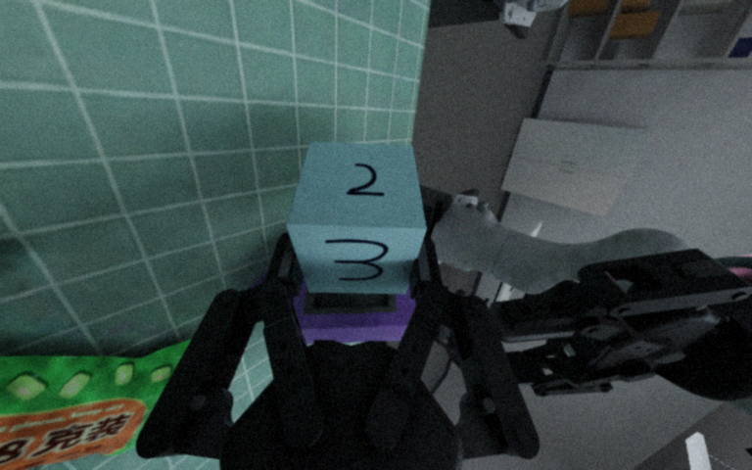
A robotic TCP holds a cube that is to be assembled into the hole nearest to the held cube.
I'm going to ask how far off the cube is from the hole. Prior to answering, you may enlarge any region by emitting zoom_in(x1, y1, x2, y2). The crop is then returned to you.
zoom_in(240, 160, 520, 440)
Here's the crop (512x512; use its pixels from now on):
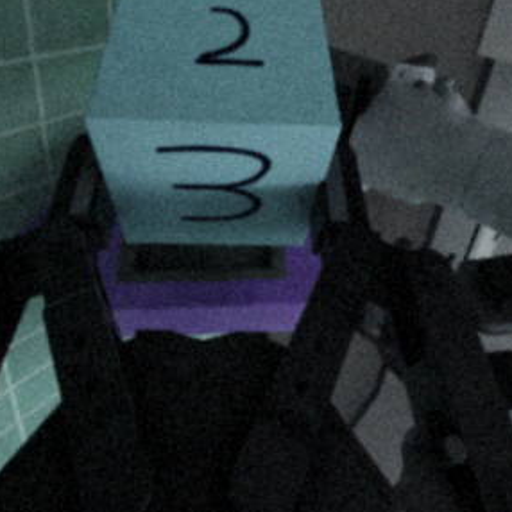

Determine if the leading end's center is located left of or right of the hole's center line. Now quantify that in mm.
Right, 7.7 mm

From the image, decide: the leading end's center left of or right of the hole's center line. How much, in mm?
Right, 7.7 mm

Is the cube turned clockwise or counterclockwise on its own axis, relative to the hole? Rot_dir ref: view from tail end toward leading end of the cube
Clockwise

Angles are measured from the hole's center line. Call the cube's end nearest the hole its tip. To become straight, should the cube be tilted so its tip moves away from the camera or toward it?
It should be tilted so its tip moves toward the camera.

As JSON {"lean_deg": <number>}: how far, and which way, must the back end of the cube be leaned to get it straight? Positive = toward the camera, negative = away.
{"lean_deg": -2.2}

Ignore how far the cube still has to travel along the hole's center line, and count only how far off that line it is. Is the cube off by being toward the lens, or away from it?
Toward the lens, 14.7 mm.

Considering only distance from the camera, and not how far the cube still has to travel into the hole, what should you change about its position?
Move it farther from the camera

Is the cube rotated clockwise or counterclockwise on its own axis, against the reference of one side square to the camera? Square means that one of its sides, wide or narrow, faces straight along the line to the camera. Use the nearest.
Clockwise

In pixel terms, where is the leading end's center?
(218, 166)

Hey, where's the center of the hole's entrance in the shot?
(203, 202)

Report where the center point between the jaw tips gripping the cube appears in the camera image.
(216, 140)

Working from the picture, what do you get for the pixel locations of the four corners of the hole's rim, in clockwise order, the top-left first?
(145, 148), (264, 147), (274, 267), (128, 271)

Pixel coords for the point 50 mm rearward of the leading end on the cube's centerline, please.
(218, 79)

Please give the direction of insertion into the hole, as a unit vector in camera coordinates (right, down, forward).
[-0.03, 0.65, 0.76]

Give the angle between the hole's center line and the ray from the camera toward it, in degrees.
32.8 degrees

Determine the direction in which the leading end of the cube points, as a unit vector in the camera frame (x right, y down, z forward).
[-0.05, 0.62, 0.78]

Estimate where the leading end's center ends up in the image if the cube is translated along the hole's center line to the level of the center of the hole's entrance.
(220, 226)

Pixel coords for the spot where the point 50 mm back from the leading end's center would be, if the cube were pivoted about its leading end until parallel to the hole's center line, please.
(215, 75)
